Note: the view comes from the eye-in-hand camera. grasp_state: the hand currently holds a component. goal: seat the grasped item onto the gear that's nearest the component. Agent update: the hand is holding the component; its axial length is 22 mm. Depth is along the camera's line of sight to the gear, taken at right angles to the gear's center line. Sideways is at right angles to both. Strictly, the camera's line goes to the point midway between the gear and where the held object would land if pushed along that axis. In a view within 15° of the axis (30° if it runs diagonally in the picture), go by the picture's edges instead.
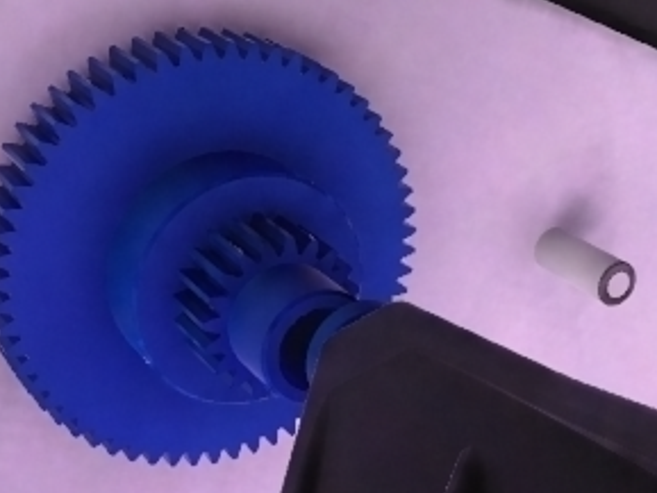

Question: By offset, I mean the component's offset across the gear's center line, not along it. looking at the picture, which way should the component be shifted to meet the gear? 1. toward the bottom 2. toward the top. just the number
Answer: 1

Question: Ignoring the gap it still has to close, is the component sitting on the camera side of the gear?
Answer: No

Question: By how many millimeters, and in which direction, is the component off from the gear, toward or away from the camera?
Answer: 3.2 mm away from the camera

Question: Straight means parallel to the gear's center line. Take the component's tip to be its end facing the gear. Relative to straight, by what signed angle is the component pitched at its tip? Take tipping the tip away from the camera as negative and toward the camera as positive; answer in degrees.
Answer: -4°

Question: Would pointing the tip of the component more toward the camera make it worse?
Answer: No
